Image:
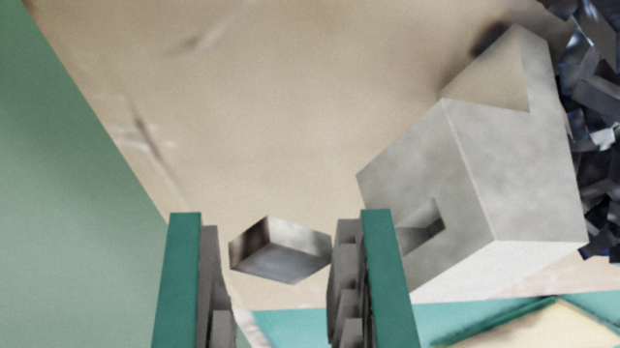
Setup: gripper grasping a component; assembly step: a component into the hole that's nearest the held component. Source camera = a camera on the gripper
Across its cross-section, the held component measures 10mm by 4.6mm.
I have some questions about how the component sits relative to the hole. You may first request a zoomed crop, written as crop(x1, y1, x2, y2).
crop(130, 18, 460, 348)
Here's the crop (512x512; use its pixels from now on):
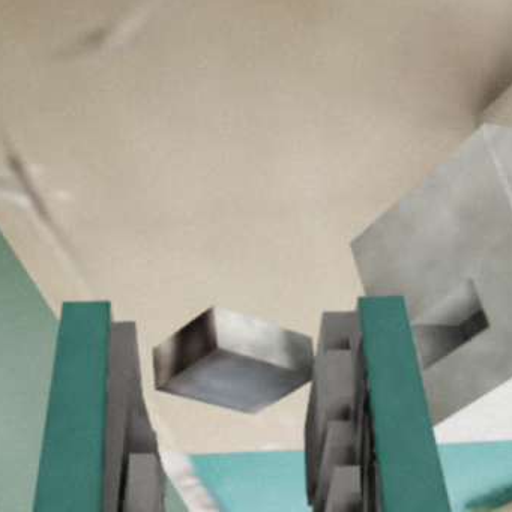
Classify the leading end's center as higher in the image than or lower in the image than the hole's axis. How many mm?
Lower, 6 mm
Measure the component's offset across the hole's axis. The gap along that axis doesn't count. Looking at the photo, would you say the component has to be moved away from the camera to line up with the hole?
No
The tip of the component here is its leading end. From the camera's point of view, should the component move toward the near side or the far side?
Toward the near side.
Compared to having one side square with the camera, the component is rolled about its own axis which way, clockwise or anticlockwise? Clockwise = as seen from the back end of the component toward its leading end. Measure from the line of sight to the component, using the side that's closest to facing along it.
Anticlockwise
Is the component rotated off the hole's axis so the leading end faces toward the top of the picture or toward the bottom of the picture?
Down
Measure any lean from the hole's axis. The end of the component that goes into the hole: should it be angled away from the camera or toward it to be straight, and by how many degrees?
Toward the camera, 6°
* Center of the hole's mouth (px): [447, 324]
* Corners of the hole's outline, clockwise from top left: [409, 323], [471, 276], [489, 326], [424, 371]
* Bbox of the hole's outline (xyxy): [409, 276, 489, 371]
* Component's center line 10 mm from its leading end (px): [207, 355]
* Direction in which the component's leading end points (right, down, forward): [0.74, 0.29, 0.60]
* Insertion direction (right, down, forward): [0.82, 0.07, 0.56]
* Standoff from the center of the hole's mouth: 19 mm
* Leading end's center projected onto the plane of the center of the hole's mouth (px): [418, 376]
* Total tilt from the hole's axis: 14°
